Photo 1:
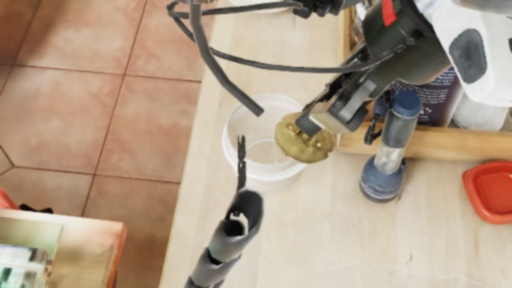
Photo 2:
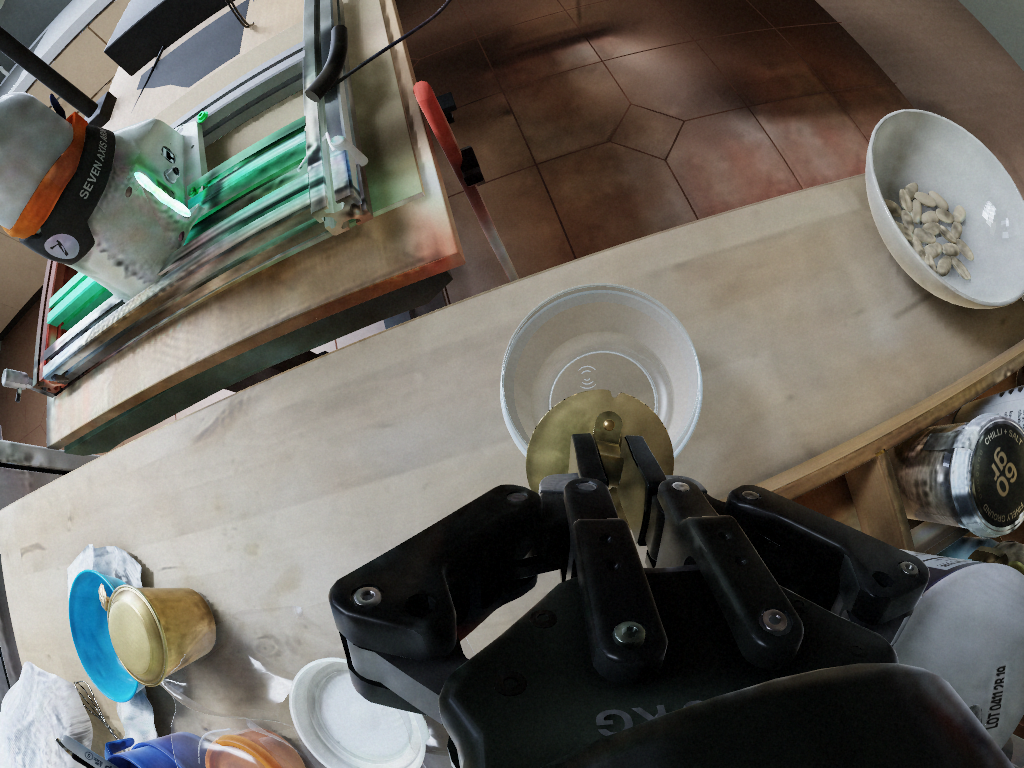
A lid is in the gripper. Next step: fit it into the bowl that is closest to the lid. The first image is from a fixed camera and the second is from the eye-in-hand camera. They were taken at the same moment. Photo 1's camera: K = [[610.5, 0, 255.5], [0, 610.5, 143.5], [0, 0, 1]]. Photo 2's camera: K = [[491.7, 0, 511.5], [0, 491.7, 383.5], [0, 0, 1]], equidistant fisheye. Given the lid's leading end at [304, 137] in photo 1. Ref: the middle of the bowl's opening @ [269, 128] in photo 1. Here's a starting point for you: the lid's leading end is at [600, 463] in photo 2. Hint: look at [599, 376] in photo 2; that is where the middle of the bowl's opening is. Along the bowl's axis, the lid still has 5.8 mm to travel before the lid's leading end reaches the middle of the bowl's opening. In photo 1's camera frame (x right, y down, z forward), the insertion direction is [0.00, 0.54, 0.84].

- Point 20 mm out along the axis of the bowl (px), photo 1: [269, 116]
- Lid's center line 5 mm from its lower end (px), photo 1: [305, 134]
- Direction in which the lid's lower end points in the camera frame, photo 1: [-0.16, 0.55, 0.82]
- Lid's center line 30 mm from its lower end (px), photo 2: [605, 472]
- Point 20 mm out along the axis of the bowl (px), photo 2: [598, 365]
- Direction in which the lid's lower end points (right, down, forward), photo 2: [0.11, 0.06, 0.99]
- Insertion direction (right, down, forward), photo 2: [0.20, 0.21, 0.96]
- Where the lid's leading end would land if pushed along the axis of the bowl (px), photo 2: [600, 464]
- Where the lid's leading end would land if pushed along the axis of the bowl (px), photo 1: [304, 141]

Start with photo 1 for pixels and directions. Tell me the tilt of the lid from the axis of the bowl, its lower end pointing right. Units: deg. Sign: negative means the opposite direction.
-10

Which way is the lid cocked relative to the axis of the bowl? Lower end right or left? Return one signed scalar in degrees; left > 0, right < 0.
+10

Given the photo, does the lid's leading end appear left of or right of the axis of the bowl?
Right

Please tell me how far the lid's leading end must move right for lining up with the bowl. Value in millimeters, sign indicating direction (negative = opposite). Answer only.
-34.7

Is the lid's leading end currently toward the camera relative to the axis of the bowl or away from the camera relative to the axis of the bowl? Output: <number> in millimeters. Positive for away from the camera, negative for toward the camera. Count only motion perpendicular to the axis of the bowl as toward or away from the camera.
-12.4

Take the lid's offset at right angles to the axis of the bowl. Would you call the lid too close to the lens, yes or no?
Yes

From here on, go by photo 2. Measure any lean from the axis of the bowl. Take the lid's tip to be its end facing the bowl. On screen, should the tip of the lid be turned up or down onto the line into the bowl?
down

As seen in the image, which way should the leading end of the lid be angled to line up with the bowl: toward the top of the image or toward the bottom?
bottom
